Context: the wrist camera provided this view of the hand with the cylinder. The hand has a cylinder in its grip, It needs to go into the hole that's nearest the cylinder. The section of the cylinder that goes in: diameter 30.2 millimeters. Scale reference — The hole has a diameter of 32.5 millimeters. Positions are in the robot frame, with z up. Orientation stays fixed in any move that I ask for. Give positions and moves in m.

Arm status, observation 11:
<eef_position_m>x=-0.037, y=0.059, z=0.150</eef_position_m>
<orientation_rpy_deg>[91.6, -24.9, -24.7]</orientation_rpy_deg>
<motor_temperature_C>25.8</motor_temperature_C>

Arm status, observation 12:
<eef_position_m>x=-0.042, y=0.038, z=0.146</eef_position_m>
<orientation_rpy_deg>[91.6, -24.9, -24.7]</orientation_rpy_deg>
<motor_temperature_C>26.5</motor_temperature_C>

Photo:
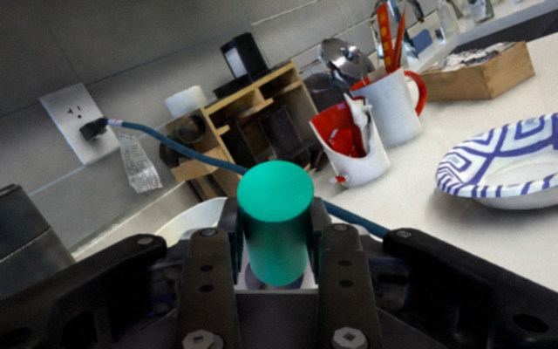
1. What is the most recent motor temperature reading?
26.5 C
